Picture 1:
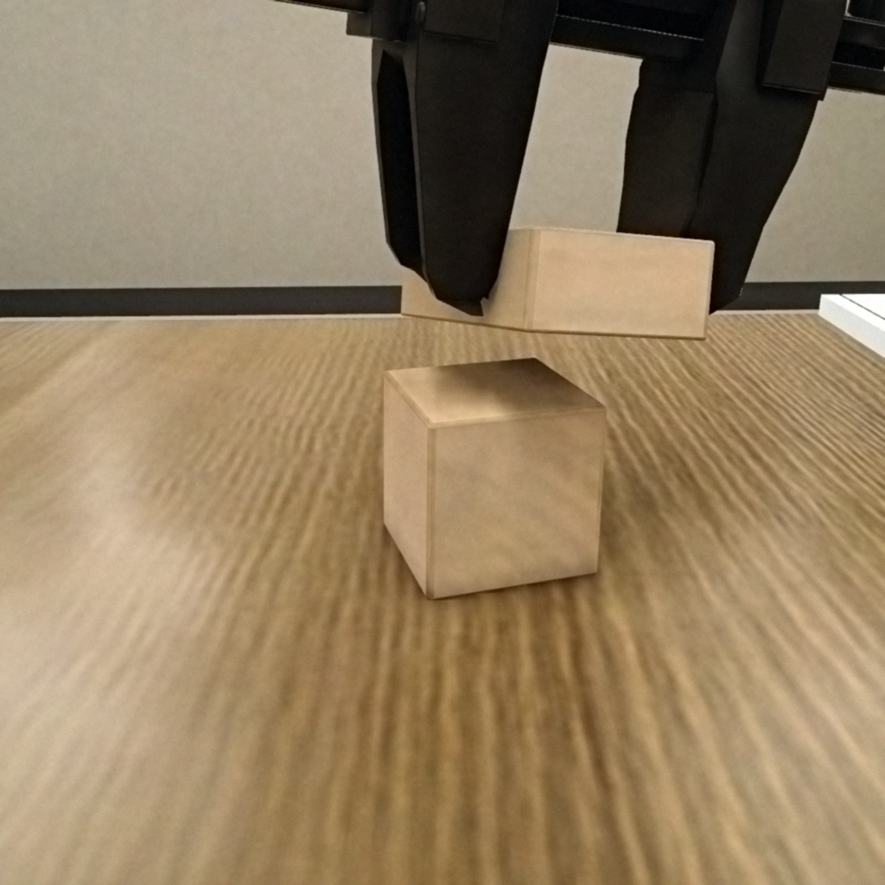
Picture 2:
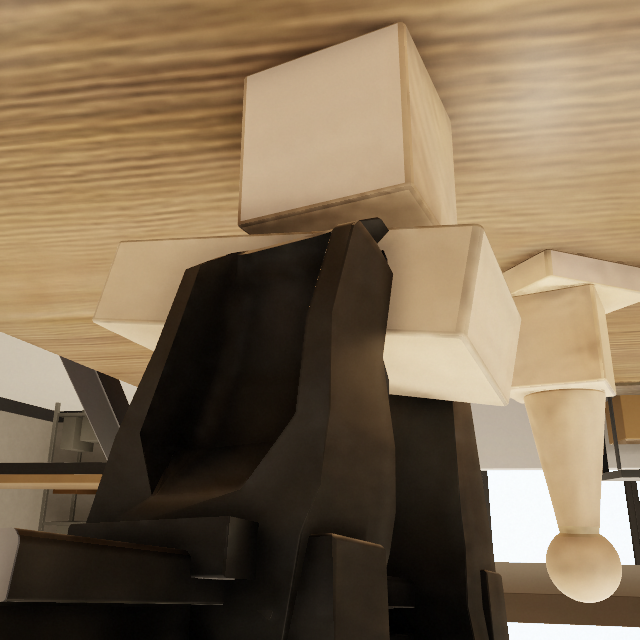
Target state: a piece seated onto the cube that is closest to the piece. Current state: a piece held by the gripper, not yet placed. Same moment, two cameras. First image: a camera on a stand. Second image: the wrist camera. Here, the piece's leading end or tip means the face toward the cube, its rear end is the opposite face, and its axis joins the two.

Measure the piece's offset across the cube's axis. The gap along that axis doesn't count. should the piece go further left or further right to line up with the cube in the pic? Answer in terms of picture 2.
further right
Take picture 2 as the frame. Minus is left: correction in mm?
6.7 mm
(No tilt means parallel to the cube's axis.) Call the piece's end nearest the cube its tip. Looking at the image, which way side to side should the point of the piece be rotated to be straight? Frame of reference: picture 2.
Left
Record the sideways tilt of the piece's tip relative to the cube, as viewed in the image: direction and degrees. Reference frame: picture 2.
Right, 12.5°
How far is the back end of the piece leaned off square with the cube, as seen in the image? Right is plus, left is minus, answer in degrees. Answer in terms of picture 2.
-12.5°
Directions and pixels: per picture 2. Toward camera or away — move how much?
6.5 mm away from the camera.
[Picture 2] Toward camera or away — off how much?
6.5 mm toward the camera.
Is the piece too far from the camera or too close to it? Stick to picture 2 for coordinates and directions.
Too close to the camera, by 6.5 mm.
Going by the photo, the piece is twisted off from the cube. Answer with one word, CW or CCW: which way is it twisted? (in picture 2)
CCW
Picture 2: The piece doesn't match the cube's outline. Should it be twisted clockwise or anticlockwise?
clockwise
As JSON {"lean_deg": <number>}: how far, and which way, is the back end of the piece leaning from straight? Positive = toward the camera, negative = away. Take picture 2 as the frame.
{"lean_deg": 2.0}
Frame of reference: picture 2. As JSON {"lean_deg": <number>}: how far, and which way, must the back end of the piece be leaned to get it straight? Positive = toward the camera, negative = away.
{"lean_deg": -2.0}
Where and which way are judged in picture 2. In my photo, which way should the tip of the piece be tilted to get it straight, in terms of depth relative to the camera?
Toward the camera
